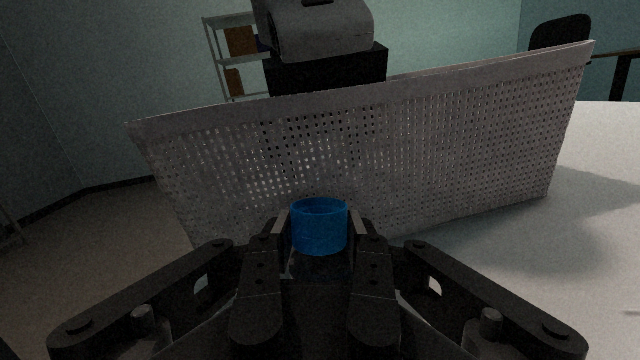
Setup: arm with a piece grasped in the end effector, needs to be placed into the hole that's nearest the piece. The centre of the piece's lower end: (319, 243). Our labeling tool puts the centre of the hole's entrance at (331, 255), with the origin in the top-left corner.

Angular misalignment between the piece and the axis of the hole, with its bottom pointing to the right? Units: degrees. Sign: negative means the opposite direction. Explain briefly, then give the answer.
Bottom at (319, 243)
20 mm back along its center line: (319, 211)
If it were straight, that would be at (313, 214)
The difference has a component of 5.6 px to the right
At about 1.71 px/mm, that's 5.6 / 1.71 = 3.3 mm
Its rear end leans asin(3.3 / 20) = 9° that way, so its bottom points to the left
Answer: -9
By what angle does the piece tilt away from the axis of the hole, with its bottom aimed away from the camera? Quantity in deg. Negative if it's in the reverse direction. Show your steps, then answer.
If it were straight, the piece would be seen about 55° from end-on
It's seen about 64° from end-on
Its rear end leans 64 - 55 = 9° further from the camera, so its bottom points nearer to the camera
Answer: -9
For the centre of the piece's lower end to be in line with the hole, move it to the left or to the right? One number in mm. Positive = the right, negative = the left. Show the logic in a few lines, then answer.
Bottom at (319, 243), hole at (331, 255)
Gap along the axis ≈ 13.3 mm
Pushed straight in, it lands at (323, 261)
Its miss has a component of 9.2 px to the left
Scale that way ≈ 1.58 px/mm
Offset = 9.2 / 1.58 = 5.8 mm
Answer: 5.8
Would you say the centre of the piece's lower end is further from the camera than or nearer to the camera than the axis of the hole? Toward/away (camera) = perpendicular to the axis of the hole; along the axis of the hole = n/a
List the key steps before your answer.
Bottom at (319, 243), hole at (331, 255)
Gap along the axis ≈ 13.3 mm
Pushed straight in, it lands at (323, 261)
Its miss has a component of 3.7 px nearer to the camera
Scale that way ≈ 1.02 px/mm
Offset = 3.7 / 1.02 = 3.6 mm
Answer: Nearer
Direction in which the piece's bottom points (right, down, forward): [0.02, 0.98, 0.20]
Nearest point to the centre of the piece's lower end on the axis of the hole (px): (328, 238)
